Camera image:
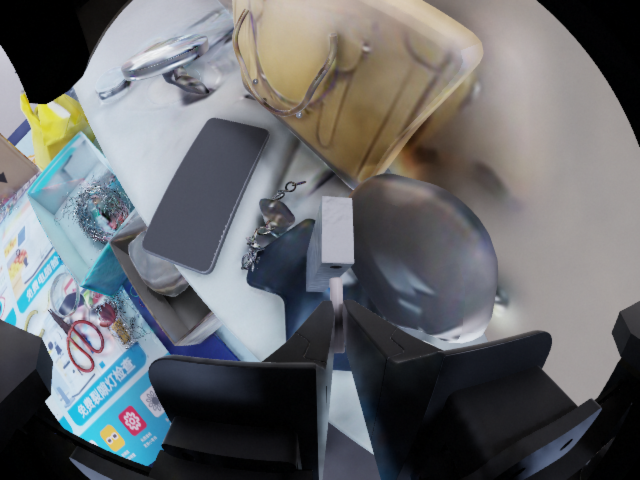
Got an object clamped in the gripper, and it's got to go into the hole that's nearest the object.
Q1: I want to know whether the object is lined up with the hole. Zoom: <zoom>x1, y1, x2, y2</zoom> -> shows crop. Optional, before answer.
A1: <zoom>280, 230, 400, 350</zoom>
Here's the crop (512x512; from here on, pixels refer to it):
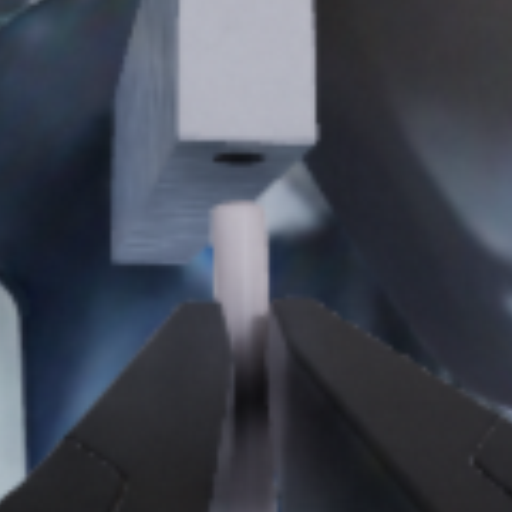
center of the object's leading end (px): (238, 207)
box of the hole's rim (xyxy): [211, 152, 268, 164]
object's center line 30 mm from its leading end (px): (247, 498)
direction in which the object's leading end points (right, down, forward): [-0.01, -0.92, 0.40]
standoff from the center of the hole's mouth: 6.3 mm
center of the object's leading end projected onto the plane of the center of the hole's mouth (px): (238, 148)
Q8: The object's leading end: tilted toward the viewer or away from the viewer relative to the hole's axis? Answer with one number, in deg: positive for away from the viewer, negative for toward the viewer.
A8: 5
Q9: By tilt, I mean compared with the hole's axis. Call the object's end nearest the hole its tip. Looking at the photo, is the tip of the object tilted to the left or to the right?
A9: To the left.
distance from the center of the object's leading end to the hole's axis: 5.1 mm
